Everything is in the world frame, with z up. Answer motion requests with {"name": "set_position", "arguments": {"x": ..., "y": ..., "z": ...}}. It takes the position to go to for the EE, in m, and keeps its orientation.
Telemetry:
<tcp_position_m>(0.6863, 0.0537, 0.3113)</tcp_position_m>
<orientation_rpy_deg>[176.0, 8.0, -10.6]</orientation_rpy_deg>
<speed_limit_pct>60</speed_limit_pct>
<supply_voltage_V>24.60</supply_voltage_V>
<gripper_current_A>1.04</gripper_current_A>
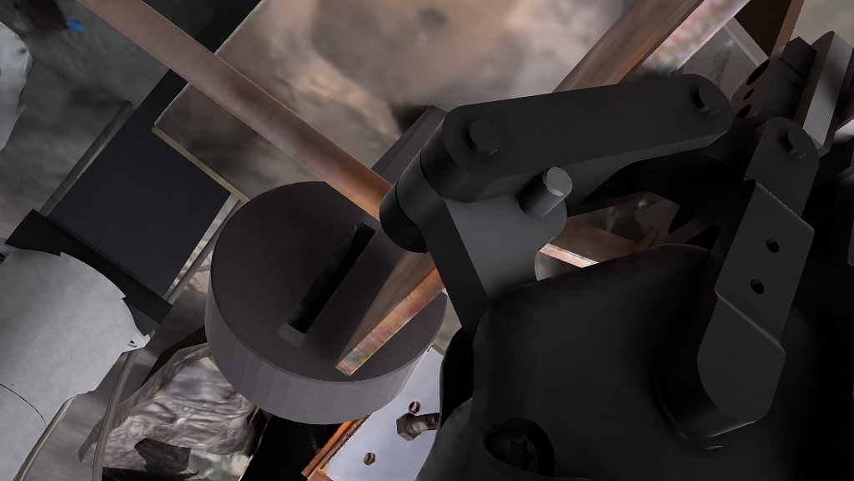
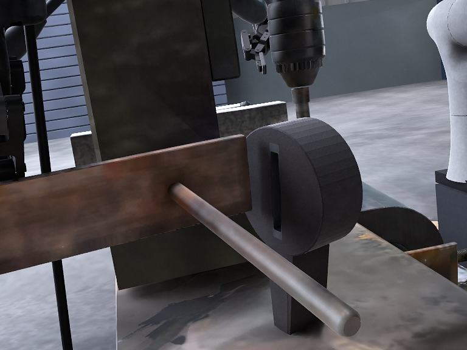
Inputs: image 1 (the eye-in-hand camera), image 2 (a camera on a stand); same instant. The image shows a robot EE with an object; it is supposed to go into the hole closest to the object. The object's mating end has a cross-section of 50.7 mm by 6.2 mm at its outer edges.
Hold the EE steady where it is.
{"name": "set_position", "arguments": {"x": 0.6863, "y": 0.0537, "z": 0.3113}}
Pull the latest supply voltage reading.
24.60 V
